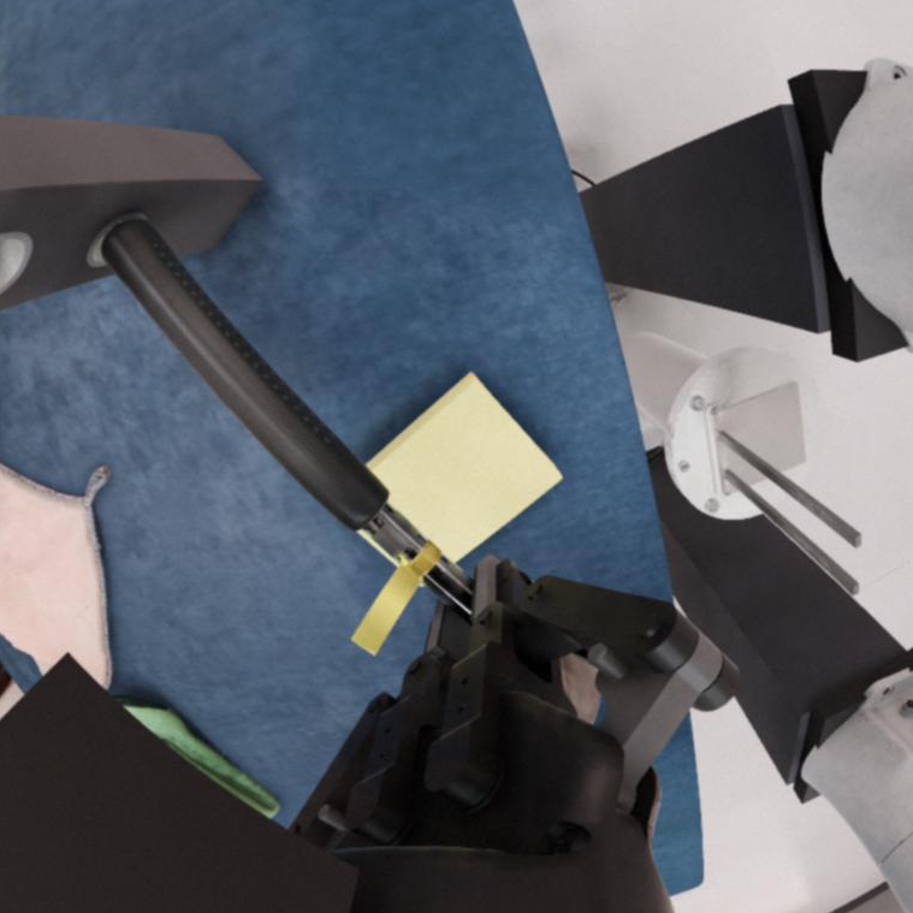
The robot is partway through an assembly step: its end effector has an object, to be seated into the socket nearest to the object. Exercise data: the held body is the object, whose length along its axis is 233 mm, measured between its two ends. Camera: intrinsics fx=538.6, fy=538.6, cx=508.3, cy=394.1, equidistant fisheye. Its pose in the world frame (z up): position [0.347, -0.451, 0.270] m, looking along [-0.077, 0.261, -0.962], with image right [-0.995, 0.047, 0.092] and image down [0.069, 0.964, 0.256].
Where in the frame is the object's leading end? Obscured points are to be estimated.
[124, 235]
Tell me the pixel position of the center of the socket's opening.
[117, 240]
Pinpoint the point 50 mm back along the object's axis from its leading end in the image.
[205, 336]
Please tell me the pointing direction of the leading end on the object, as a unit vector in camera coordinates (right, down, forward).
[-0.68, -0.71, -0.15]
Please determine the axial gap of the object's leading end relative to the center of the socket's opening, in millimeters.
5.4 mm
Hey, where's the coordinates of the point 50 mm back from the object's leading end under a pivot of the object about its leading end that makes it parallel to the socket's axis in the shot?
[214, 331]
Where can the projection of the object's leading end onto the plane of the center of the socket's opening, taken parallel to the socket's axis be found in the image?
[116, 226]
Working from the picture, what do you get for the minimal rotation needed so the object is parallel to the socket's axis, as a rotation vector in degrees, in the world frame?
[-4, -4, 1]
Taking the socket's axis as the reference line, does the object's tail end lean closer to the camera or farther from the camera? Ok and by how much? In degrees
closer, 5°
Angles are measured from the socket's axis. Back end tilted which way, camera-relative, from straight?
Toward the camera.
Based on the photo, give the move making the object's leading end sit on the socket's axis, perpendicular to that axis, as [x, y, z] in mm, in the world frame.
[4.6, 4.1, -6.9]
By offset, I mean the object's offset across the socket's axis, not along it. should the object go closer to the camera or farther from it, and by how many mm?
farther from the camera, 8.9 mm
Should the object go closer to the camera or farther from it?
Farther
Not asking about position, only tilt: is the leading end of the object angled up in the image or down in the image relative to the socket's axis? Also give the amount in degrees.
up, 4°
